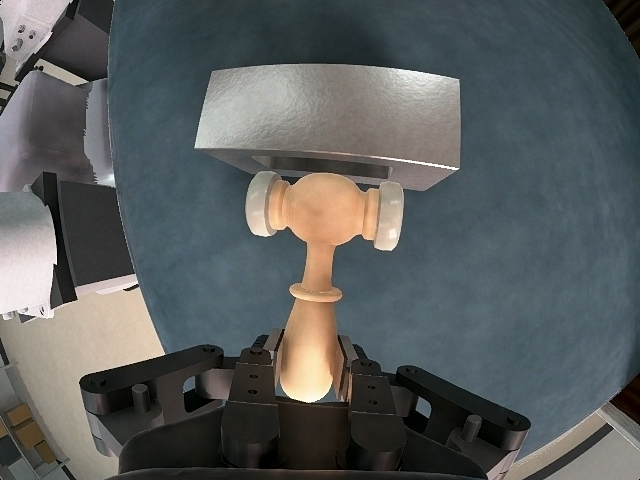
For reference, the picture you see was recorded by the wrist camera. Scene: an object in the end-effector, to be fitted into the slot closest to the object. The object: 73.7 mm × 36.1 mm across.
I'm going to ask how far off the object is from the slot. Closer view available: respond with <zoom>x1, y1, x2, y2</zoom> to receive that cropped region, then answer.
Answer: <zoom>90, 50, 470, 430</zoom>
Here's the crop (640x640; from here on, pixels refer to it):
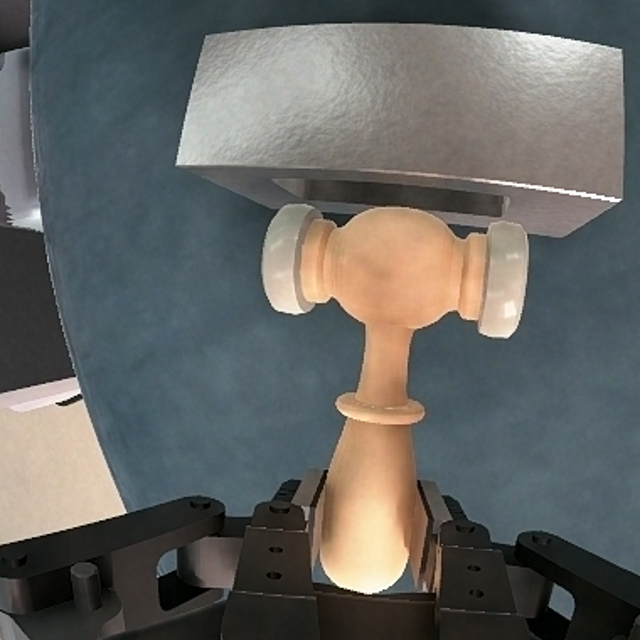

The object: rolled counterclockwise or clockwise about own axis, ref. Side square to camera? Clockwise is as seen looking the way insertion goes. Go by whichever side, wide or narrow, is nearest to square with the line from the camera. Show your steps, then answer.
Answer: Across its leading end, its midline runs from x=294, y=201 to x=516, y=220
Square to the camera, that would run from x=290, y=198 to x=513, y=223
So it's rolled about 7° counterclockwise
=> Counterclockwise

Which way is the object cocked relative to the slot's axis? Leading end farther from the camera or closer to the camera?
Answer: Farther

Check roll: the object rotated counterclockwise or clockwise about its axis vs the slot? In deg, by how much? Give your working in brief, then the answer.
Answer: Across its leading end, its midline runs from x=294, y=201 to x=516, y=220
Matched to the slot, that would run from x=294, y=202 to x=516, y=219
So it's rolled about 1° clockwise
=> Clockwise, 1°

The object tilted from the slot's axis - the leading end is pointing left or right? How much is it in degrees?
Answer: 0°

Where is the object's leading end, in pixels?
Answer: x=402, y=208

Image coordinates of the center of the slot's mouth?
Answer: x=392, y=196

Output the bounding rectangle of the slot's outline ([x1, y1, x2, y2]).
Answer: [264, 176, 513, 218]

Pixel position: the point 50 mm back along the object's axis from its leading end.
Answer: x=383, y=375

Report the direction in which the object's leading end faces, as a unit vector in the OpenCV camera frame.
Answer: [0.11, -0.99, -0.01]

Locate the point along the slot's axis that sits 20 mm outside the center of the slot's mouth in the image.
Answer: x=385, y=256

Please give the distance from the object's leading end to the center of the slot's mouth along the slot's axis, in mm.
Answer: 6.0 mm

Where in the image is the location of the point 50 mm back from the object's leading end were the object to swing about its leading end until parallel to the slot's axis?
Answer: x=382, y=374

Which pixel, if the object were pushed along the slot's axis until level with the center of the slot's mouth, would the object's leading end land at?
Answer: x=404, y=189
